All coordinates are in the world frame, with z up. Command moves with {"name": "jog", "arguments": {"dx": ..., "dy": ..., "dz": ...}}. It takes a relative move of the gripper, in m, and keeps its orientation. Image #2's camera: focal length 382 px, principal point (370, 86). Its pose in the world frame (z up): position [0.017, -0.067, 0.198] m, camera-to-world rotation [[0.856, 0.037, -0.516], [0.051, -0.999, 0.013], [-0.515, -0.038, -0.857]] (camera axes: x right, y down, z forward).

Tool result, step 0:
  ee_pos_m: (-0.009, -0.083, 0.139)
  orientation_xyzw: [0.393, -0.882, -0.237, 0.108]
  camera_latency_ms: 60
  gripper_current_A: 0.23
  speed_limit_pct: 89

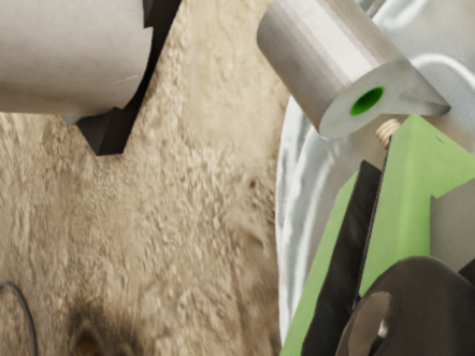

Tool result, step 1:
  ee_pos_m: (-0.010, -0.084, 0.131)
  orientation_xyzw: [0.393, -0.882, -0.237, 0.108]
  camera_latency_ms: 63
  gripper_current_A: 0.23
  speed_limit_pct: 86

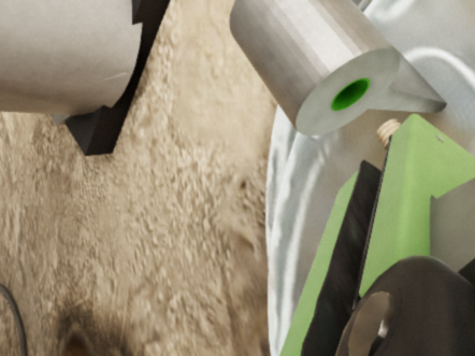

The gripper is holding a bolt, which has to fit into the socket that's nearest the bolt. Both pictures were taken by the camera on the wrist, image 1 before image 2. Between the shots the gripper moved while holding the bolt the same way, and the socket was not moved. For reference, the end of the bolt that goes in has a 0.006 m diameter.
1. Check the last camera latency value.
63 ms
